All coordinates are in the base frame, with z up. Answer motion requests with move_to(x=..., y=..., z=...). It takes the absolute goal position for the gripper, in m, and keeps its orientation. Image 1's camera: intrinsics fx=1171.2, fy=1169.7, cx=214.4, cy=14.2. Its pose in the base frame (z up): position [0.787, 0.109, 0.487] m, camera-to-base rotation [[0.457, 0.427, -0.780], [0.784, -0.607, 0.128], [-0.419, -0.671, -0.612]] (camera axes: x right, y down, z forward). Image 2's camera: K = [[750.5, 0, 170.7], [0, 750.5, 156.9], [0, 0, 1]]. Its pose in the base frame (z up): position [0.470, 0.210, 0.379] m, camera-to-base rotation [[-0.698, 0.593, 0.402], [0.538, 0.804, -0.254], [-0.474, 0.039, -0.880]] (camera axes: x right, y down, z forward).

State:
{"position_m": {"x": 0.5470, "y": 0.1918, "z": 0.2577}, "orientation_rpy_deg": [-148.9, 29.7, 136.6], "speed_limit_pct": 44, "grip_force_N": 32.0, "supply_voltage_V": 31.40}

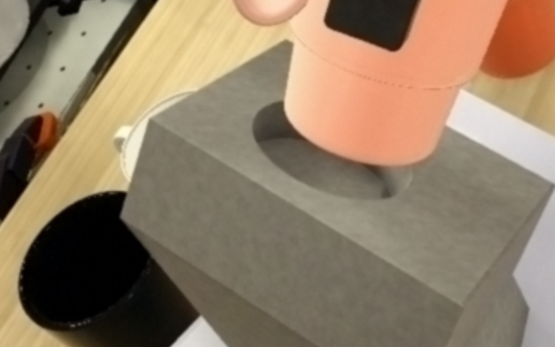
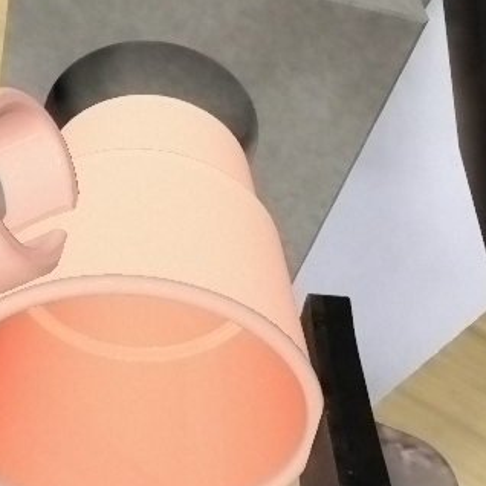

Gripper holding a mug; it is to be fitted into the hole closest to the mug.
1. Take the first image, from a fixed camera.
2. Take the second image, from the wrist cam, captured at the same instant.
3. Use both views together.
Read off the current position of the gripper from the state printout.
{"x": 0.5470, "y": 0.1918, "z": 0.2577}

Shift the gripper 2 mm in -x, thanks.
move_to(x=0.5450, y=0.1918, z=0.2577)

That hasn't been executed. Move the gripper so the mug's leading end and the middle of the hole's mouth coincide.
move_to(x=0.5424, y=0.1824, z=0.2528)
